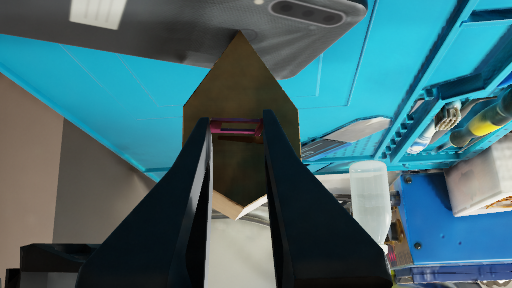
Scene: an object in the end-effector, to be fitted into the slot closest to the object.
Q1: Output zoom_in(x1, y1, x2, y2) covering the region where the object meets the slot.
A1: zoom_in(170, 70, 290, 190)
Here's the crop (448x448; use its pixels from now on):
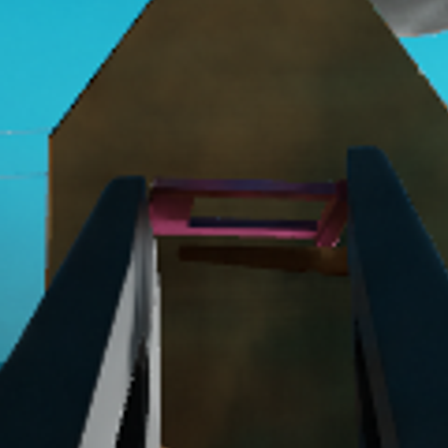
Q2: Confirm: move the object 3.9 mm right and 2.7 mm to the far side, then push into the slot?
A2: Yes. It's already straight, so go ahead.
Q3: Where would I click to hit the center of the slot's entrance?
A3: x=271, y=260
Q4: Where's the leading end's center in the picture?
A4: x=239, y=236
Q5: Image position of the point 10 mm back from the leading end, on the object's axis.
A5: x=252, y=200
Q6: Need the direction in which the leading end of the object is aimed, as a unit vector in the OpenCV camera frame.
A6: [-0.17, 0.31, 0.94]
